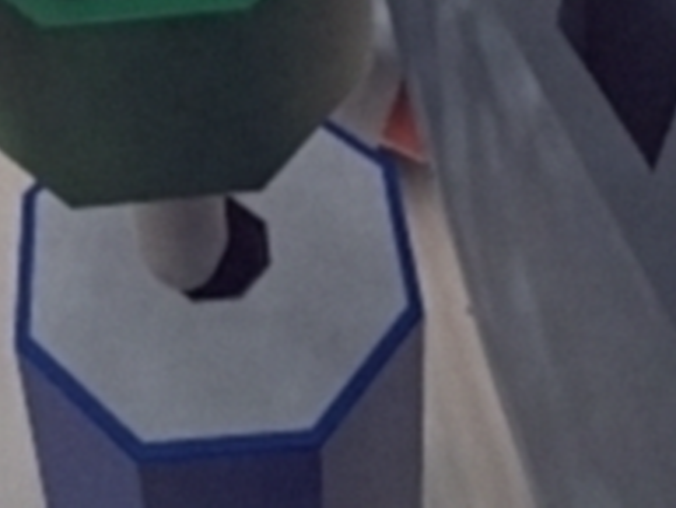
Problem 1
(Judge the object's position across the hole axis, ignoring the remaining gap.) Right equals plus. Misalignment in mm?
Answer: -3 mm
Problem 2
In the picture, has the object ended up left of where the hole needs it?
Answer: Yes
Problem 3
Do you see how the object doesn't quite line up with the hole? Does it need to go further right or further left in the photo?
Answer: It needs to go further right.
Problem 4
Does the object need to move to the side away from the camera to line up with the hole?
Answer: Yes
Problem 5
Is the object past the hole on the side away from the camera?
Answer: No
